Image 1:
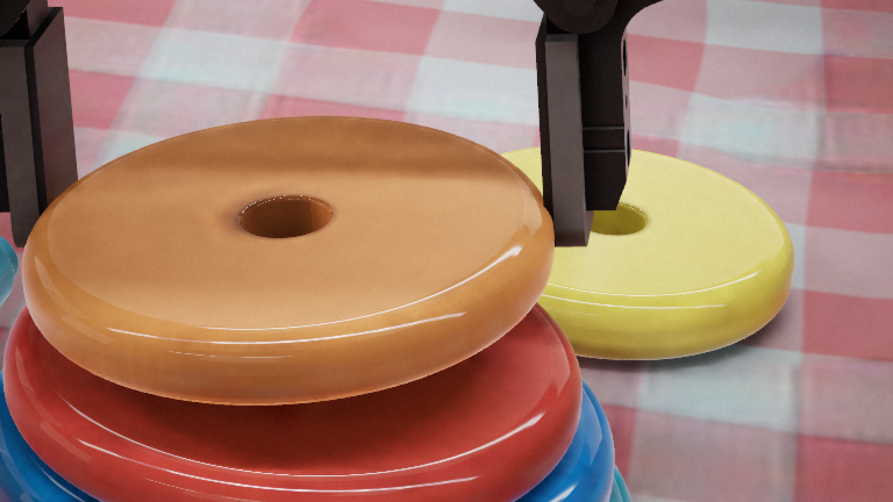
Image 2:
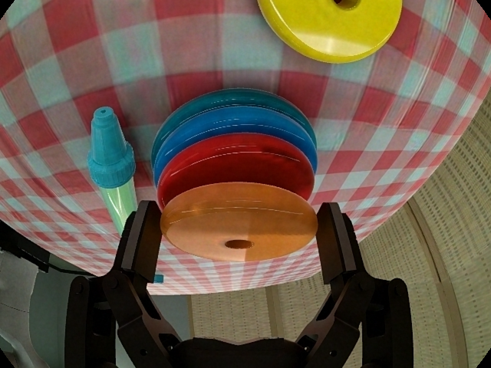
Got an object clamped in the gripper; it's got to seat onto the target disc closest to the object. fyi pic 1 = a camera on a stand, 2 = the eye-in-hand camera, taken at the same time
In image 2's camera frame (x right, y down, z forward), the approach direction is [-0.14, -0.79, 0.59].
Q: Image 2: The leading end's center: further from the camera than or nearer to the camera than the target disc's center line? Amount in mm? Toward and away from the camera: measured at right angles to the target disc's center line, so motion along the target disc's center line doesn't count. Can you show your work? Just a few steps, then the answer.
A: Image 2: leading end at (239, 223), target disc at (238, 206)
Image 1: leading end at (291, 285), target disc at (296, 340)
Let g be the gap along the axis, d the offset away from image 2's camera, and s the offset to the right in image 2
s ≈ -1.3 mm
In image 2 it looks 10.0 mm out along the axis: 0.86 g + 0.5 d = 10.0
In image 1 it looks 9.1 mm out along the axis: 0.88 g - 0.48 d - 0.03 s = 9.1
Solving: g = 10.9 mm, d = 1.2 mm
So: further, 1.2 mm
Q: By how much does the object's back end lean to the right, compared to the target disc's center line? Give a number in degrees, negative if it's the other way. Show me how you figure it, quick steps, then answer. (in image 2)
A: Leading end at (239, 223)
10 mm back along its center line: (238, 239)
If it were straight, that would be at (241, 239)
The difference has a component of 2.4 px to the left
At about 1.79 px/mm, that's 2.4 / 1.79 = 1.3 mm
Its back end leans asin(1.3 / 10) = 7° that way, so its leading end points to the right
So: -7
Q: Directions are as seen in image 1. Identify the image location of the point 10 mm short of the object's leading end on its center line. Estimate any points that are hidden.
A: (287, 232)
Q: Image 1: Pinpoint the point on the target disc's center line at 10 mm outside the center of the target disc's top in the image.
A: (299, 288)
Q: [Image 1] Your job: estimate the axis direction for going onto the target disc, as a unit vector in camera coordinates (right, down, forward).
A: [-0.08, 0.89, 0.46]
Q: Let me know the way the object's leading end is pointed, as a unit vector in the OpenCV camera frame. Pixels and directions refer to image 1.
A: [0.06, 0.89, 0.45]
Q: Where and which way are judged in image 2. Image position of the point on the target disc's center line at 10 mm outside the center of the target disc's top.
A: (240, 221)
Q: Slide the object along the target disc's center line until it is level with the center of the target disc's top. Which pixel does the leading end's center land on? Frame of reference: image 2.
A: (236, 207)
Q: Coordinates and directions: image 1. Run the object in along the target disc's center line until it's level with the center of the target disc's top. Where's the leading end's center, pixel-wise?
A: (288, 343)
